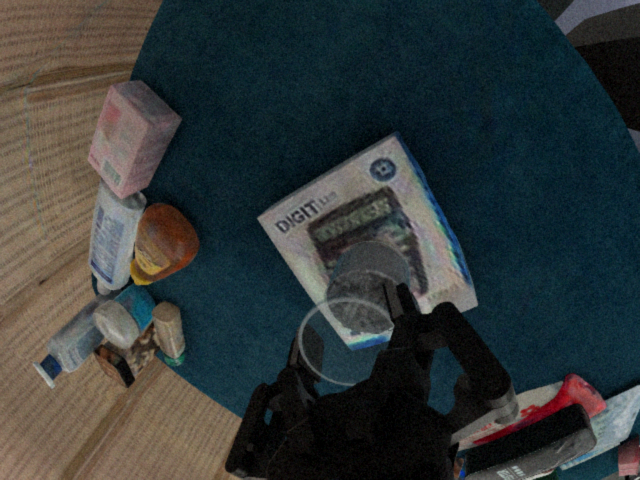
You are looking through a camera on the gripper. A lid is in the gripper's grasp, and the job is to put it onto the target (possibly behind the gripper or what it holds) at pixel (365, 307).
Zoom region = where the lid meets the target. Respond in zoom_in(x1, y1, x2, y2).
zoom_in(230, 200, 430, 400)
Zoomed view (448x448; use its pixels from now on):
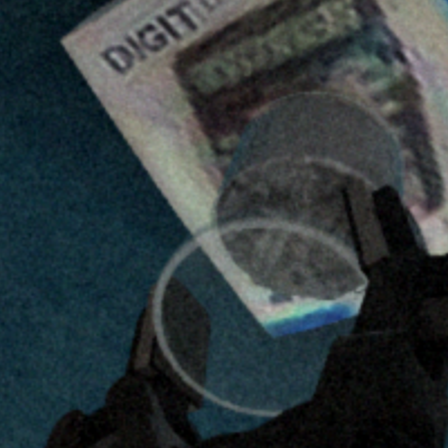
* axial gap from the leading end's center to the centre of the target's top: 31.7 mm

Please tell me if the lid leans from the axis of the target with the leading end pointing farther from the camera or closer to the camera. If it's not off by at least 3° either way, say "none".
farther

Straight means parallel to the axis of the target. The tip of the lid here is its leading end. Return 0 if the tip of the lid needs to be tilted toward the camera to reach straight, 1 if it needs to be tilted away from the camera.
0
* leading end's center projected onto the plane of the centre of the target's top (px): (290, 236)
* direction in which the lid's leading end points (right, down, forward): [0.21, -0.20, 0.96]
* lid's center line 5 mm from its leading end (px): (268, 322)
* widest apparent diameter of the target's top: 193 px
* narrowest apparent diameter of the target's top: 147 px
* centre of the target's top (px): (303, 239)
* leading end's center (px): (270, 313)
